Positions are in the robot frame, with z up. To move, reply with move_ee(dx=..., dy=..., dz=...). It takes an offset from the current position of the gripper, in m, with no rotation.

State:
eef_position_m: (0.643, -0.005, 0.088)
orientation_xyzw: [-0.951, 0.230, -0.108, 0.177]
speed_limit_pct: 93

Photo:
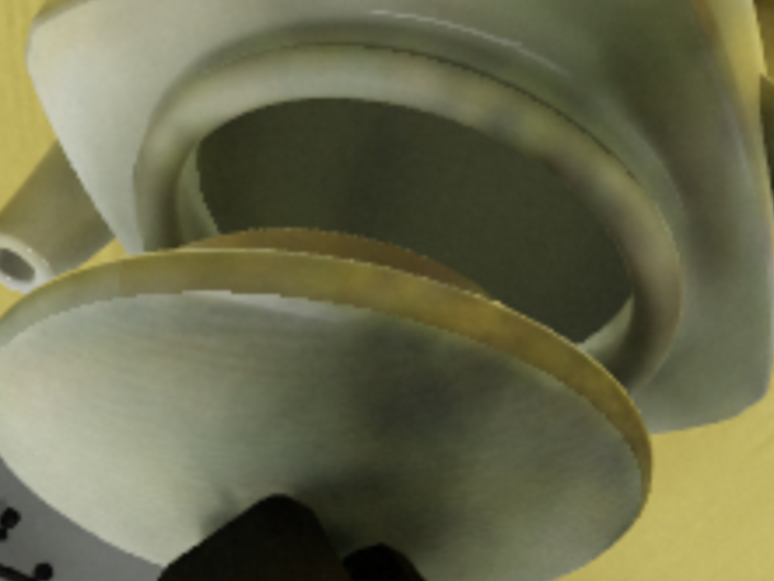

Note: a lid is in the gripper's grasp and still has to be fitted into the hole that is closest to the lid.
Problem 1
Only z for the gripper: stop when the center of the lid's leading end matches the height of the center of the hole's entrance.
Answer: move_ee(dx=0.000, dy=0.000, dz=-0.004)

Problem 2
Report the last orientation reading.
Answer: [-0.951, 0.230, -0.108, 0.177]

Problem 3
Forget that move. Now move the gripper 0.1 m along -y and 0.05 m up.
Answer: move_ee(dx=0.000, dy=-0.100, dz=0.050)
